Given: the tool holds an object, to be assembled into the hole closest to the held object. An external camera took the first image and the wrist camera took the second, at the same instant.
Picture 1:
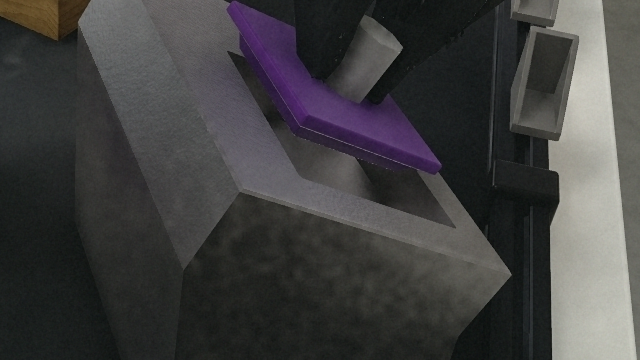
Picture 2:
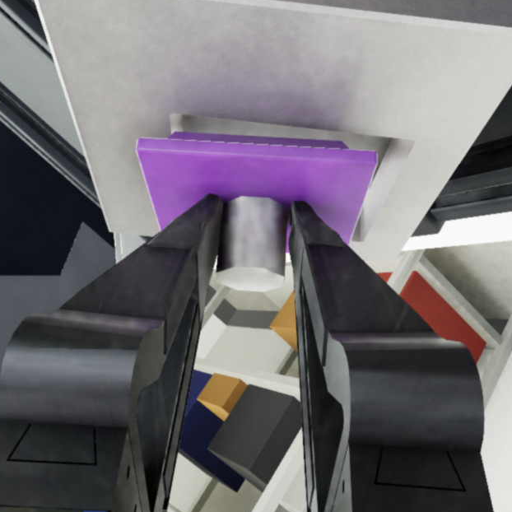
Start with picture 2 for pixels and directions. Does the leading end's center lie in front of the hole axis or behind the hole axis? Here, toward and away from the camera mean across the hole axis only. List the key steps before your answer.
Picture 2: leading end at x=257, y=177, hole at x=280, y=187
Picture 1: leading end at x=317, y=110, hole at x=341, y=139
Let g be the gap along the axis, d the offset away from picture 2's camera, and s the offset to the right in picture 2
s ≈ -6.3 mm
In picture 2 it looks -2.1 mm out along the axis: 0.87 g + 0.49 d + 0.01 s = -2.1
In picture 1 it looks 2.4 mm out along the axis: 0.94 g - 0.24 d + 0.23 s = 2.4
Solving: g = 2.1 mm, d = -7.9 mm
So: In front
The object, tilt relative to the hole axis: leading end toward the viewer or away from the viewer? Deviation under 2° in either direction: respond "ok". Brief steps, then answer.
If it were straight, the object would be seen about 60° from end-on
It's seen about 61° from end-on
Its rear end leans 61 - 60 = 1° away from the viewer, so its leading end points toward the viewer
So: ok
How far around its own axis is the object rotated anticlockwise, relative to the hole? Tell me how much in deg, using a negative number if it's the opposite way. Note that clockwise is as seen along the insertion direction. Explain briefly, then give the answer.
Across its leading end, its midline runs from x=179, y=172 to x=335, y=181
Matched to the hole, that would run from x=179, y=170 to x=335, y=183
So it's rolled about 3° anticlockwise
So: 3
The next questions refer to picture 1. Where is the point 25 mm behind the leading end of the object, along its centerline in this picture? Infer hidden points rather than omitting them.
x=371, y=39
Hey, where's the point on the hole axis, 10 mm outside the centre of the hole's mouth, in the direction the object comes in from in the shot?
x=361, y=111
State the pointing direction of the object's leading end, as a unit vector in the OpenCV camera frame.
[-0.58, 0.73, 0.36]
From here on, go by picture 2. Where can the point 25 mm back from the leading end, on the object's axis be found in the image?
x=251, y=268
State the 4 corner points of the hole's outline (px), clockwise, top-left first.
x=169, y=112, x=416, y=140, x=363, y=242, x=179, y=222
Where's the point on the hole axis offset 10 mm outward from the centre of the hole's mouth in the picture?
x=278, y=220
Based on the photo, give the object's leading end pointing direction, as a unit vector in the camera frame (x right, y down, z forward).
[0.06, -0.89, 0.46]
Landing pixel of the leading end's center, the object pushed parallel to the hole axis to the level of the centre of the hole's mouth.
x=258, y=170
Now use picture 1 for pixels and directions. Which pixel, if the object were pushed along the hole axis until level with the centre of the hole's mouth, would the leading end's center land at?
x=312, y=116
